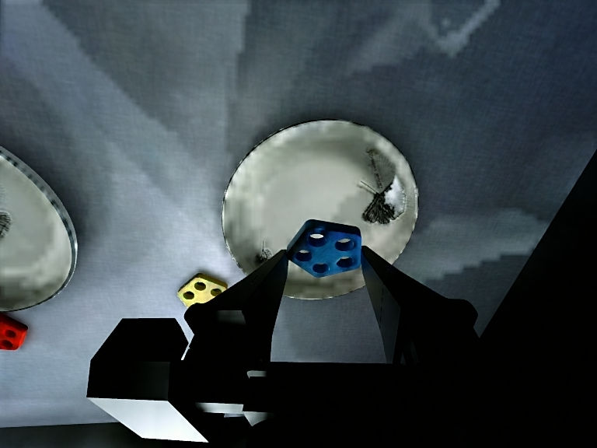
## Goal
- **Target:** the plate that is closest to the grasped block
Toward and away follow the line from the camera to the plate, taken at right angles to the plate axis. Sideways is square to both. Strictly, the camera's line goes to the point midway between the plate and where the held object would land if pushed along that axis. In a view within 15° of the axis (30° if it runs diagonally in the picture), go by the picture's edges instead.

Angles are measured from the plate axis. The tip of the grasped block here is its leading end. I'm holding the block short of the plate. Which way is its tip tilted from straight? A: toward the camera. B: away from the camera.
A

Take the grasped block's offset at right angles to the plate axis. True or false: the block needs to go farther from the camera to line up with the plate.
True

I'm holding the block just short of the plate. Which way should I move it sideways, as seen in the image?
Right.

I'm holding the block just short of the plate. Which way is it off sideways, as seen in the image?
Left.

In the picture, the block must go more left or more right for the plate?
More right

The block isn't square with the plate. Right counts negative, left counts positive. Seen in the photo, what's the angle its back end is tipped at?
14°
